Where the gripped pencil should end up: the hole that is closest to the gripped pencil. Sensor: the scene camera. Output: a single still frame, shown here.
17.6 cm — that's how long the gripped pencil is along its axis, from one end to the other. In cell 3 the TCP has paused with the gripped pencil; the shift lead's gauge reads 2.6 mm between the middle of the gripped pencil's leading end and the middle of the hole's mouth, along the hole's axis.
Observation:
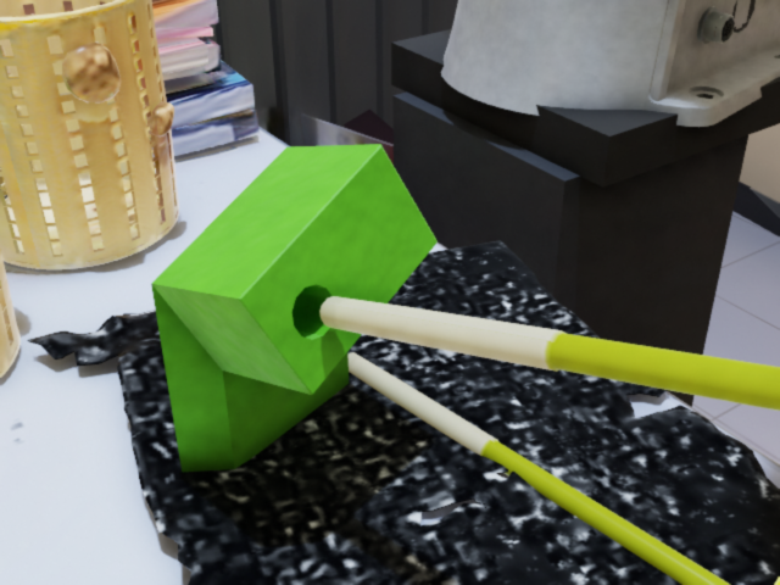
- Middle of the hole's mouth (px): (314, 312)
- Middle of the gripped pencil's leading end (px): (327, 311)
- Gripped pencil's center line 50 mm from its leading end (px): (502, 341)
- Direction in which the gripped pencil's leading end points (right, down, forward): [-0.74, -0.11, 0.67]
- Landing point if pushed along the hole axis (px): (320, 309)
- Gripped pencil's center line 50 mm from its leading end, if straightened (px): (489, 338)

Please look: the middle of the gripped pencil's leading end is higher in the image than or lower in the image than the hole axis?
Higher

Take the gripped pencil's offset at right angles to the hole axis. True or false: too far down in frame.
False

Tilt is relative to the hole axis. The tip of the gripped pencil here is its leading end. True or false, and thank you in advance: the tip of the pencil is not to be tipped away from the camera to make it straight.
False

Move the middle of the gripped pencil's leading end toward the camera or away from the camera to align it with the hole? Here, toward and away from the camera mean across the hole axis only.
Toward
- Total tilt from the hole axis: 4.8°
